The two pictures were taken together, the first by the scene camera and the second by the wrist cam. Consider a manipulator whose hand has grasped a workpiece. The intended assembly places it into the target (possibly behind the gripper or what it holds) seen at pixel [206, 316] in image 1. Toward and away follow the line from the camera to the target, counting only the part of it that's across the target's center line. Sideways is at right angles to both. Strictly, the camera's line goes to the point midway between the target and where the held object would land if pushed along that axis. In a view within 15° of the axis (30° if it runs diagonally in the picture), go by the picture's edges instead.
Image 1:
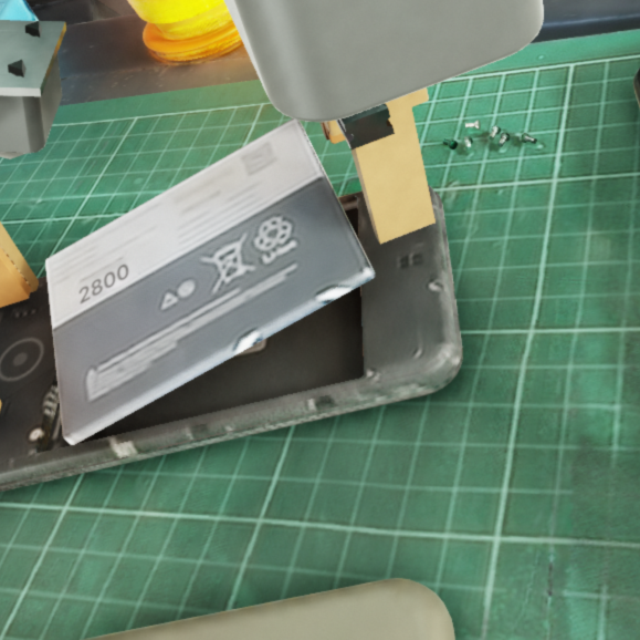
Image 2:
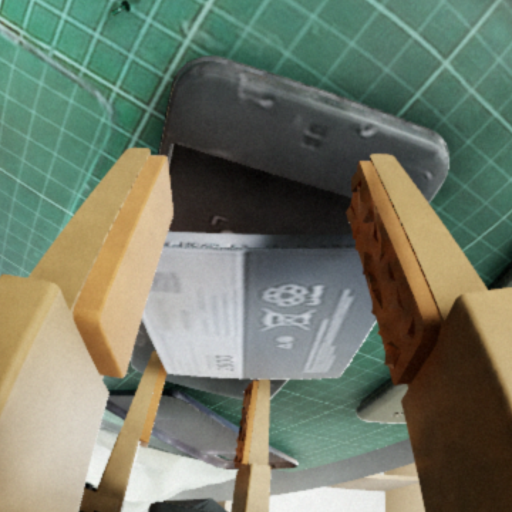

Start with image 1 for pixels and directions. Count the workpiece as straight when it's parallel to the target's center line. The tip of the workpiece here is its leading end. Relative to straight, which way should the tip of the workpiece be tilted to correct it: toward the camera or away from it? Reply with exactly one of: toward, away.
toward
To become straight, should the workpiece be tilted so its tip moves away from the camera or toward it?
It should be tilted so its tip moves toward the camera.
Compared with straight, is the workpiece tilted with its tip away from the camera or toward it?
It's tilted with its tip away from the camera.
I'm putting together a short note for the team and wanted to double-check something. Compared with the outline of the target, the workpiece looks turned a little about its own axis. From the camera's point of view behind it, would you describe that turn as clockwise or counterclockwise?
Counterclockwise
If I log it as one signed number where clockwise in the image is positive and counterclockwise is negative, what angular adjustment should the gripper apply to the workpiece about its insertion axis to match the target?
14°
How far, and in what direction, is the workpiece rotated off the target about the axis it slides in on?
14 degrees counterclockwise
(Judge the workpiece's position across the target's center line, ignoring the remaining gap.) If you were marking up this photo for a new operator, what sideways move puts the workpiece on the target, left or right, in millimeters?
Left, 4 mm
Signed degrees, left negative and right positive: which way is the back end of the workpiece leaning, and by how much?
-8°
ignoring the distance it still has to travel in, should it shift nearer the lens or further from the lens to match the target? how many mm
further from the lens, 4 mm
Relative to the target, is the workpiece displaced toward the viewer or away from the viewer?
Toward the viewer
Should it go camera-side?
No.
